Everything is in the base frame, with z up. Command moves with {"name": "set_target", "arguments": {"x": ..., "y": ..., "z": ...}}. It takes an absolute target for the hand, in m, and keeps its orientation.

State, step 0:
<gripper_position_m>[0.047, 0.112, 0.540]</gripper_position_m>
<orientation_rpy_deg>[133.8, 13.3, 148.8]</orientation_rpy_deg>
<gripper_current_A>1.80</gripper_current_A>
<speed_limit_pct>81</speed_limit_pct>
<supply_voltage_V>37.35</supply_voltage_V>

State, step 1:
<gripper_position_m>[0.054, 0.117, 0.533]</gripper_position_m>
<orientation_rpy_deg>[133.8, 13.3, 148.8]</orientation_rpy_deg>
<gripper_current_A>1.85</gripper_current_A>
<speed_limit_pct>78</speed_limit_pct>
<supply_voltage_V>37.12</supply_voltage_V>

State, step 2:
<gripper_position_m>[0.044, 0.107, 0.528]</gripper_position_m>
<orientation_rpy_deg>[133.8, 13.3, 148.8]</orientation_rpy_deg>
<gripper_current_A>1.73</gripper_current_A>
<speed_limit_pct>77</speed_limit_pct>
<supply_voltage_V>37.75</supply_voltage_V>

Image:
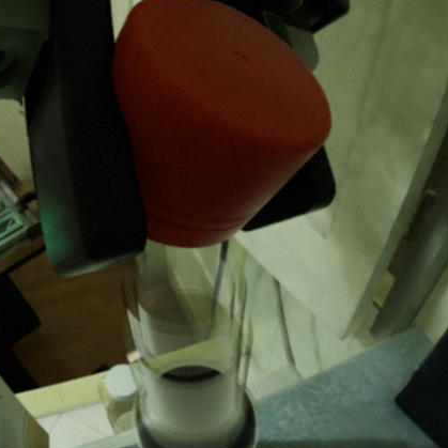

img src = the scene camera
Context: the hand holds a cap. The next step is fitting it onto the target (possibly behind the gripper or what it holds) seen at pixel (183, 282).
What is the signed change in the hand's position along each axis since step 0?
[-0.003, -0.005, -0.012]
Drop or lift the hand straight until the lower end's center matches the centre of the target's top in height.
{"name": "set_target", "arguments": {"x": 0.044, "y": 0.107, "z": 0.501}}
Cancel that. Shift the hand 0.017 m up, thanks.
{"name": "set_target", "arguments": {"x": 0.044, "y": 0.107, "z": 0.545}}
